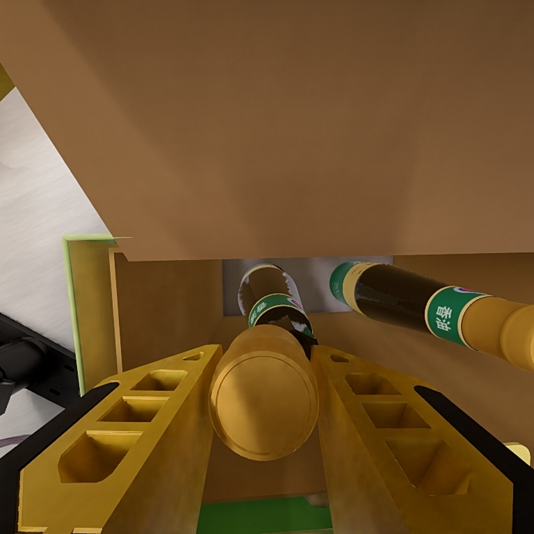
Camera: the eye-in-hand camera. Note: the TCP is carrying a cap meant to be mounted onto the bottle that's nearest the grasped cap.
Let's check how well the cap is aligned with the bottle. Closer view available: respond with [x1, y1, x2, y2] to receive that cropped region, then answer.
[170, 280, 390, 500]
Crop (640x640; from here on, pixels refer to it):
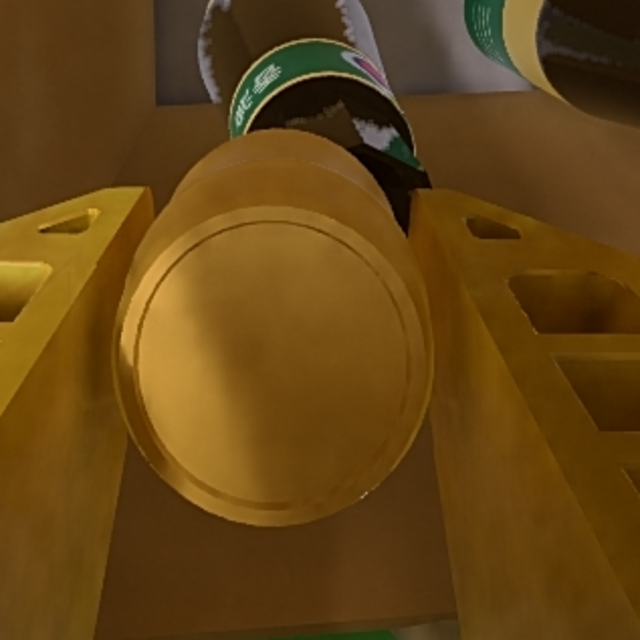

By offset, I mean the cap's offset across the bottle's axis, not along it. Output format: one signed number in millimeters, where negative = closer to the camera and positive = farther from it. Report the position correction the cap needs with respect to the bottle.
3

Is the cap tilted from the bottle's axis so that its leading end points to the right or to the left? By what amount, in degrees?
2.8° right

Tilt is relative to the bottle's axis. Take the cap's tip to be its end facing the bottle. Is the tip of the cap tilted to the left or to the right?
The tip is tilted to the right.

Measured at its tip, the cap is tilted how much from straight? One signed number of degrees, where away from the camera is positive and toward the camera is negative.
+8.7°

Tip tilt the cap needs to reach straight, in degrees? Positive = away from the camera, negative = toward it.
-8.7°
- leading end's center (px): (279, 246)
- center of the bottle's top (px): (355, 235)
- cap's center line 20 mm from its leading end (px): (275, 303)
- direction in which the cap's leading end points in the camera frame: [0.02, 0.07, 1.00]
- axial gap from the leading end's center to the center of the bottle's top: 4 mm
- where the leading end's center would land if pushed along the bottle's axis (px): (277, 234)
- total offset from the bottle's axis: 12 mm
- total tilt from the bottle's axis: 9.1°
